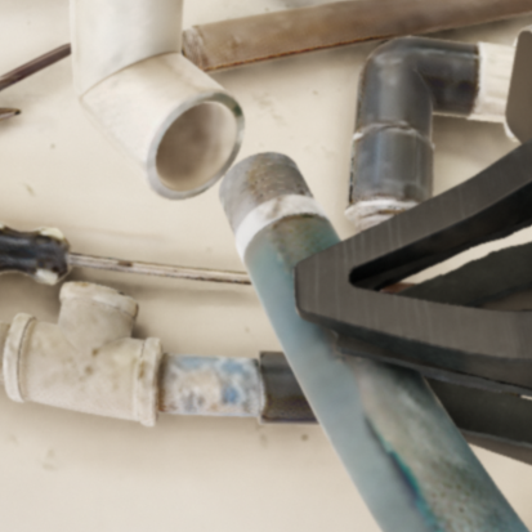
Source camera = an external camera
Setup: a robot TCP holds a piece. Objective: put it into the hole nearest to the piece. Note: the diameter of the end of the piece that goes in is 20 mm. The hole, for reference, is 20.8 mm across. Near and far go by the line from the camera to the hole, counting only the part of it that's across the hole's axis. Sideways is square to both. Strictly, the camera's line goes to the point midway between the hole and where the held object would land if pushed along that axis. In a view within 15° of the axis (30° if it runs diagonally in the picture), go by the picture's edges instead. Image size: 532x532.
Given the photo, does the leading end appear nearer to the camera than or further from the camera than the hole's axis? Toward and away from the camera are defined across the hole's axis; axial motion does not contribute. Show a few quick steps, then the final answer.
Leading end at [259, 184], hole at [197, 147]
Gap along the axis ≈ 6.4 mm
Pushed straight in, it lands at [242, 170]
Its miss has a component of 48.7 px further from the camera
Scale that way ≈ 2.8 px/mm
Offset = 48.7 / 2.8 = 17.4 mm
Answer: further

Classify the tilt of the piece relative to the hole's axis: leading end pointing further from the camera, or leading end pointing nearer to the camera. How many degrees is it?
further, 9°

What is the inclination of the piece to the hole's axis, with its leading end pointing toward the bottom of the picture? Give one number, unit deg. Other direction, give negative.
-19
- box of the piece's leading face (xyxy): [218, 151, 298, 215]
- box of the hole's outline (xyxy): [157, 103, 235, 189]
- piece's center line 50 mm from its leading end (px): [350, 363]
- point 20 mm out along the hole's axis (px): [254, 197]
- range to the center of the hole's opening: 14.7 cm
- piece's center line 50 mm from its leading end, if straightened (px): [423, 312]
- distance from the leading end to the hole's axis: 17.6 mm
